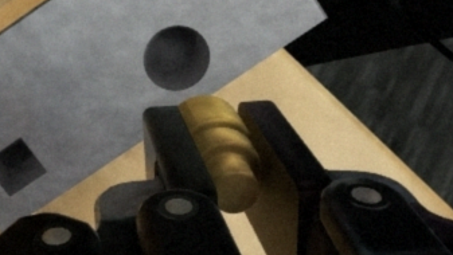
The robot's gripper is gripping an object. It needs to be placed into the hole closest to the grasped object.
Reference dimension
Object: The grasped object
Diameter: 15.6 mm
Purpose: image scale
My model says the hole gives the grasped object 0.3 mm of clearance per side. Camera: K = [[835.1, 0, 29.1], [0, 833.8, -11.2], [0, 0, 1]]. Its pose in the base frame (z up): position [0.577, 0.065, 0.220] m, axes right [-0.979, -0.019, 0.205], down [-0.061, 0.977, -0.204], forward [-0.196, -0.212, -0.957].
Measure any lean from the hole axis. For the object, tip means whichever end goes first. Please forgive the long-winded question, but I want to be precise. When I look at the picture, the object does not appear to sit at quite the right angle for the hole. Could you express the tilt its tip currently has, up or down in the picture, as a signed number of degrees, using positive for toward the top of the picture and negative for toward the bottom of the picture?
+4°
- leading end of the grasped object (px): (201, 129)
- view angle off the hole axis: 22°

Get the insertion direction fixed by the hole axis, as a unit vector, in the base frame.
[-0.14, -0.43, -0.89]
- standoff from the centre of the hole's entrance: 33.6 mm
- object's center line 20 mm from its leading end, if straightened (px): (228, 173)

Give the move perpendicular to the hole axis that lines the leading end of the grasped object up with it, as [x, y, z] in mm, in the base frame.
[-1.4, -3.8, 2.0]
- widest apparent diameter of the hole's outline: 68 px
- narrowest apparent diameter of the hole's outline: 64 px
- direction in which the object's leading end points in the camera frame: [-0.04, -0.29, 0.96]
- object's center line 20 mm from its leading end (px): (228, 180)

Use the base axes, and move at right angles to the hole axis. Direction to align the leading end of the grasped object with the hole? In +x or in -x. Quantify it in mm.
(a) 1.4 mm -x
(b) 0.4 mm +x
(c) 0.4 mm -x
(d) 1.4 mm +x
a

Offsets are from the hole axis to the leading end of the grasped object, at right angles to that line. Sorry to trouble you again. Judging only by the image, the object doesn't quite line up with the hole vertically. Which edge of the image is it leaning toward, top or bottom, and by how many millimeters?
Bottom, 4.1 mm

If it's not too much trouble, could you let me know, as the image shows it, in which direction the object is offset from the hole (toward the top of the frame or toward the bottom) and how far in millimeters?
Toward the bottom of the frame, 4.1 mm

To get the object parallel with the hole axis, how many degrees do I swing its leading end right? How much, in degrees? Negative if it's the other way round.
0
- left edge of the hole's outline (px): (142, 58)
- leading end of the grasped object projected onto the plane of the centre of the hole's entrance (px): (168, 74)
